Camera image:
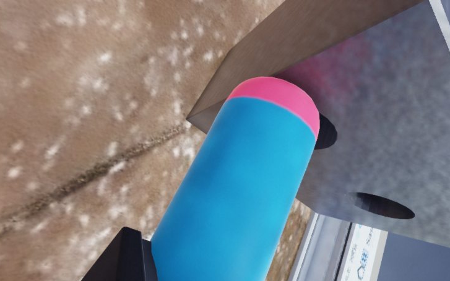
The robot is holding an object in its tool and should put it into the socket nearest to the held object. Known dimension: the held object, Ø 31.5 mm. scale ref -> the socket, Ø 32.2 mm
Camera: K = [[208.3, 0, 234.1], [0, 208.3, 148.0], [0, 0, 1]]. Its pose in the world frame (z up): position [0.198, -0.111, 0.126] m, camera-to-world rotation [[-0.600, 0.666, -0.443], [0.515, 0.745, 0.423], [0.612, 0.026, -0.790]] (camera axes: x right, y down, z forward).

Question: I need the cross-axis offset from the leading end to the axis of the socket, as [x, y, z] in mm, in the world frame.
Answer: [-4.6, 16.4, -4.5]

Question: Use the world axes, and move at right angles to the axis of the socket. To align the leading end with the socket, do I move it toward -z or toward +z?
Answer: -z

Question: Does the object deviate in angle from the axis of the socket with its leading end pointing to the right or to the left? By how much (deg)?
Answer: Left, 1.0°

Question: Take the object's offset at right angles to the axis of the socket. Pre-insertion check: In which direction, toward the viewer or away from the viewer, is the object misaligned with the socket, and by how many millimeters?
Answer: Toward the viewer, 15.0 mm

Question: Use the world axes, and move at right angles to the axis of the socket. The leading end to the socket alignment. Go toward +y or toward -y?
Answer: +y
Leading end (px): (277, 103)
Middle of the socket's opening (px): (294, 128)
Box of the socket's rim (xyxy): [257, 101, 337, 149]
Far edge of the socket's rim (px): (285, 143)
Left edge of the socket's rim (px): (257, 112)
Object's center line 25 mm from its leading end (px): (247, 168)
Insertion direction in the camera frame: [0.44, -0.84, 0.31]
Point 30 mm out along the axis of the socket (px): (264, 196)
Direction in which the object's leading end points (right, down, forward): [0.42, -0.86, 0.30]
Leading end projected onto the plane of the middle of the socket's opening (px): (280, 98)
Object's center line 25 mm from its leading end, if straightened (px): (246, 167)
